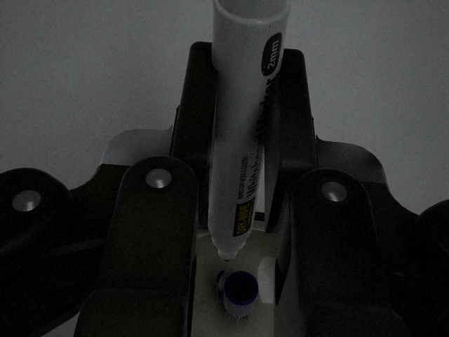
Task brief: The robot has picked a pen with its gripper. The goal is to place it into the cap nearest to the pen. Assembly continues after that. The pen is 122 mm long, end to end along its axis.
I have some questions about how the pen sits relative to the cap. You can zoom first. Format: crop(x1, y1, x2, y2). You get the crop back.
crop(160, 220, 260, 320)
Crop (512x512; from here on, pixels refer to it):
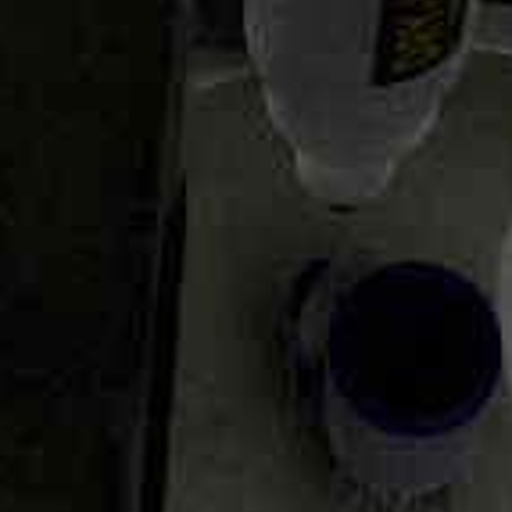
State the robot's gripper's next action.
Tilt the pen's back end 4° closer to the camera, pivoting on its leading end. Shift the pen 7.4 mm right. Then slide it straight in.
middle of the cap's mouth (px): (415, 346)
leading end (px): (341, 203)
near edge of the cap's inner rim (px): (406, 421)
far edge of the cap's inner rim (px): (423, 274)
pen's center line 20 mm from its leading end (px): (353, 82)
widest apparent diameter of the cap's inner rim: 150 px
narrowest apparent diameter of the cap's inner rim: 145 px
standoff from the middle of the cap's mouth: 33.5 mm
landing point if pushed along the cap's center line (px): (332, 334)
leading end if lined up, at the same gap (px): (437, 216)
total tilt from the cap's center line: 4°
